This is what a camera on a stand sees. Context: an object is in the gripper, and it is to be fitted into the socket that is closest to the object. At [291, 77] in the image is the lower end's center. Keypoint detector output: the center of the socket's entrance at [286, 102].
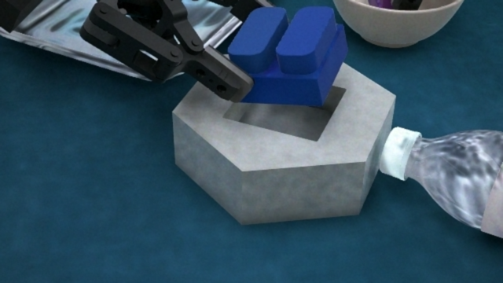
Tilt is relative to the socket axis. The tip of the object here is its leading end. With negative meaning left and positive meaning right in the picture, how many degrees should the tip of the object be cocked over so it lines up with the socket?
-13°
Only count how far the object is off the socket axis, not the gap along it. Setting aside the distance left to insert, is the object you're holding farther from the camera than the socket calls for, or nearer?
Farther
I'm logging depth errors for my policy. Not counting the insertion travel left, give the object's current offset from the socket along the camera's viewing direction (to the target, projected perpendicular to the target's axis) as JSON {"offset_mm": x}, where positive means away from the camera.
{"offset_mm": 5.8}
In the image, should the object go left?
Yes
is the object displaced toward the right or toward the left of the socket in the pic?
toward the right
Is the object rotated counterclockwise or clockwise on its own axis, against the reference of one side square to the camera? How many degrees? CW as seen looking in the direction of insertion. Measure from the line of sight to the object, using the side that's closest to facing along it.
26° clockwise
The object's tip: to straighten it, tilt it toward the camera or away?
Toward, by 2°.
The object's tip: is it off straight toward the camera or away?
Away, by 2°.
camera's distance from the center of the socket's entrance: 53.8 cm
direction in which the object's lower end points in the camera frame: [0.22, 0.76, 0.62]
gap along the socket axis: 1.69 cm
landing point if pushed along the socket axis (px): [290, 98]
